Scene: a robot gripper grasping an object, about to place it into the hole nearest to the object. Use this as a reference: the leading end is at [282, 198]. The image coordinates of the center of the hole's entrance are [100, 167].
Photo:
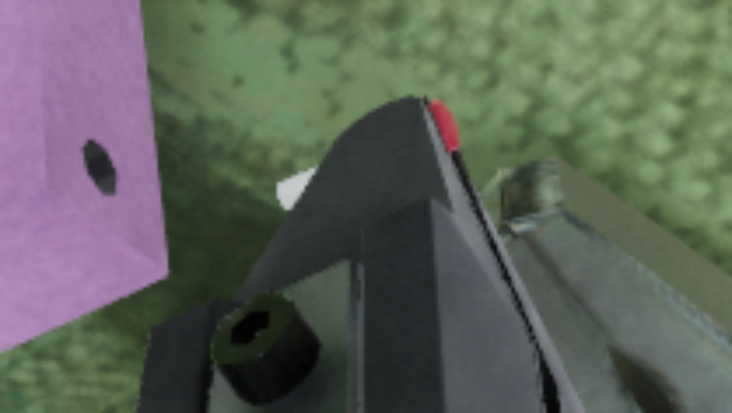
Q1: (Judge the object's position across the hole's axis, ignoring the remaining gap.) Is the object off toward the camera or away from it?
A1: toward

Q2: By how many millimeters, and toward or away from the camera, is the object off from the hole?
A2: 10.3 mm toward the camera.

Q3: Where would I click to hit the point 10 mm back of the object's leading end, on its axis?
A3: [388, 149]

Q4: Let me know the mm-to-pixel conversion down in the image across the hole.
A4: 11.2

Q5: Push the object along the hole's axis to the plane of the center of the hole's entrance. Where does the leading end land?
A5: [91, 285]
